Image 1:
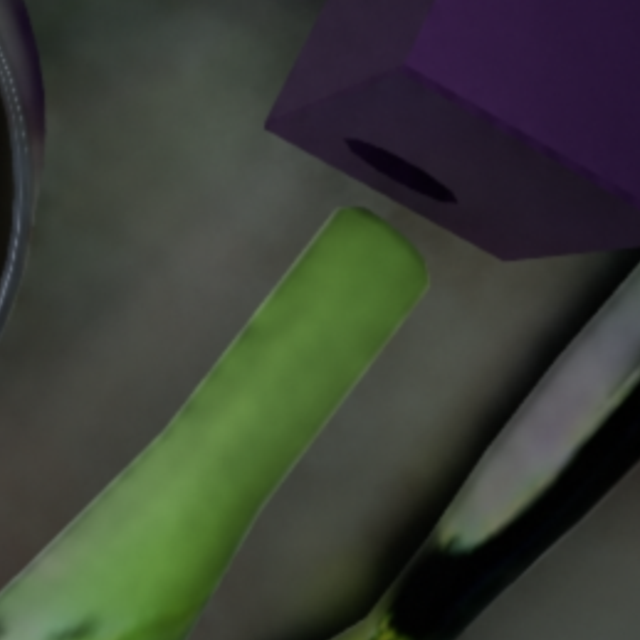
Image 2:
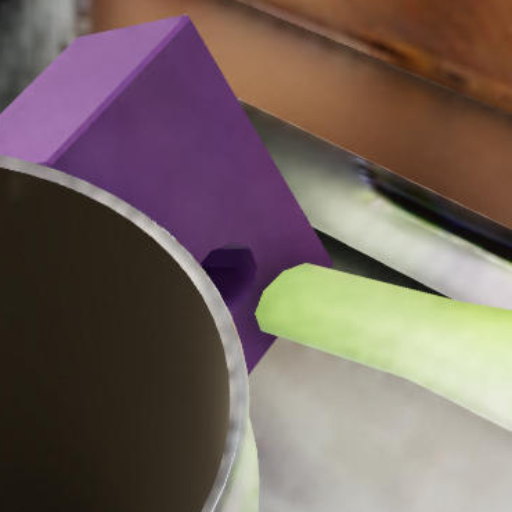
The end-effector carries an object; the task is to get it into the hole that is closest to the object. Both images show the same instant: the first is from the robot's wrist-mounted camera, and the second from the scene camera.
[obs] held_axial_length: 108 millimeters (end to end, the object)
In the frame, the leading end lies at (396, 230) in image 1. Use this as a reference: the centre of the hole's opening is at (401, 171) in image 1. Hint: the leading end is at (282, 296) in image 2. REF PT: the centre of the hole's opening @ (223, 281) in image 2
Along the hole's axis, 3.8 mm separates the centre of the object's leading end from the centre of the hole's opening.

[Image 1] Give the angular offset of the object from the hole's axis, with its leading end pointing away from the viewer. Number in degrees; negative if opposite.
+1
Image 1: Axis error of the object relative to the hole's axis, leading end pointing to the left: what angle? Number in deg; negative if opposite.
-12
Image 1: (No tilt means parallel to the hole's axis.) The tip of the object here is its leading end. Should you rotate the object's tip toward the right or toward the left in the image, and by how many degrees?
Toward the left, 12°
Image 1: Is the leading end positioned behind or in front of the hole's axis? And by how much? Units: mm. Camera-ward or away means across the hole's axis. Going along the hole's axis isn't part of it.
behind, 6 mm
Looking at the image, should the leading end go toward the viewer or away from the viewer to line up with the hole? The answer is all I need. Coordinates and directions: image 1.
toward
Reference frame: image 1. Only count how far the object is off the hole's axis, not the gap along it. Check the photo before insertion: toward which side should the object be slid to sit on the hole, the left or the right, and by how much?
The left, 2 mm
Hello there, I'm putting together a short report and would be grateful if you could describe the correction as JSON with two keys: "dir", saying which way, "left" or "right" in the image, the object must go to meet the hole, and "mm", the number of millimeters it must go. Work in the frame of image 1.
{"dir": "left", "mm": 2}
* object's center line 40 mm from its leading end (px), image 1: (128, 579)
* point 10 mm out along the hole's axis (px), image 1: (353, 269)
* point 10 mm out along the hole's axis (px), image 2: (281, 282)
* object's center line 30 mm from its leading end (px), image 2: (456, 347)
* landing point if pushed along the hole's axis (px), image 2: (260, 295)
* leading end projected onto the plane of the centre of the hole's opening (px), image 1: (413, 195)
